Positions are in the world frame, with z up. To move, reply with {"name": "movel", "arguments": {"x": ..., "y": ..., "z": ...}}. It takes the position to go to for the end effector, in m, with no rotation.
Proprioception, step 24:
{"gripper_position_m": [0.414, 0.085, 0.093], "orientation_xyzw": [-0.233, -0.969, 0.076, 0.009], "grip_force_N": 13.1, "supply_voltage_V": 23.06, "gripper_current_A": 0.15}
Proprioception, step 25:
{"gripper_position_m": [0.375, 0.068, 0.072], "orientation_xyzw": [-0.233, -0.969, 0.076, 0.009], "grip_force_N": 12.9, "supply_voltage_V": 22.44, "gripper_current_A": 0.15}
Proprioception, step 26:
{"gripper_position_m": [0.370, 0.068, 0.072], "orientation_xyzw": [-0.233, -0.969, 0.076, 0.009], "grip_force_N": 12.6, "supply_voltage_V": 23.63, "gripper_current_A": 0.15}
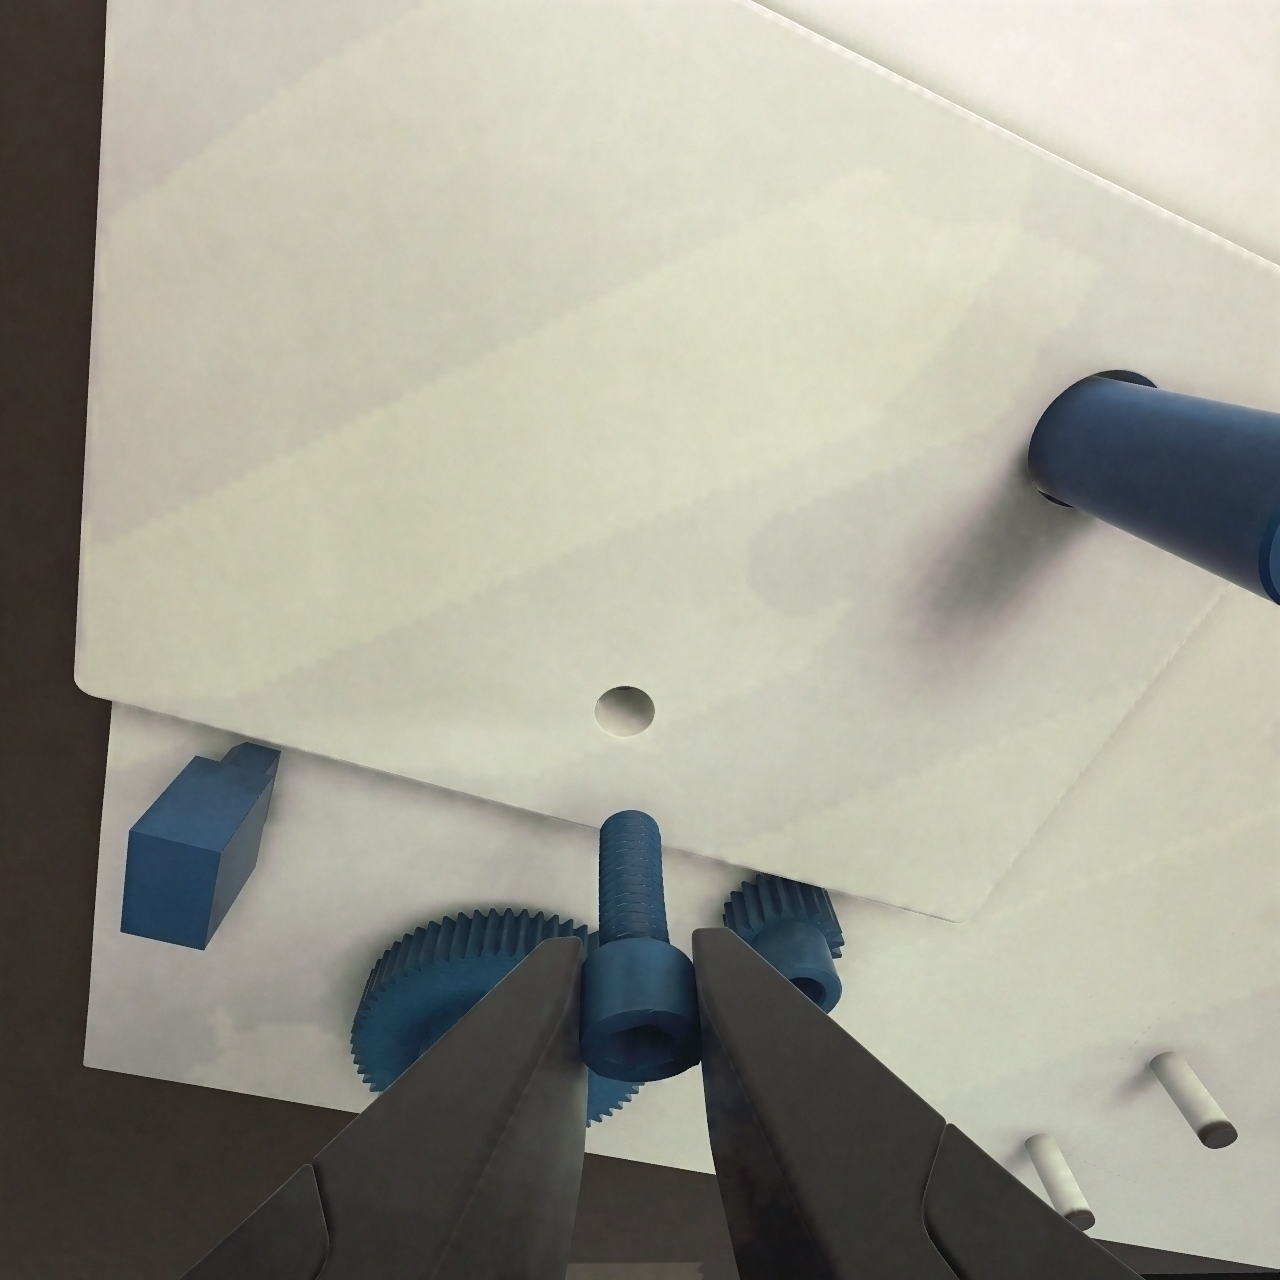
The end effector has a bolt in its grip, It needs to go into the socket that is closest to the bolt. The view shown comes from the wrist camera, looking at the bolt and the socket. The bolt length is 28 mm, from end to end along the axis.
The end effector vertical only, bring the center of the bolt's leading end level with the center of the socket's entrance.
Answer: {"name": "movel", "arguments": {"x": 0.370, "y": 0.068, "z": 0.052}}
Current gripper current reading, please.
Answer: 0.15 A
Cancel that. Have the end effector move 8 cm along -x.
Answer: {"name": "movel", "arguments": {"x": 0.290, "y": 0.068, "z": 0.072}}
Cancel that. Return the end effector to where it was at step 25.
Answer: {"name": "movel", "arguments": {"x": 0.375, "y": 0.068, "z": 0.072}}
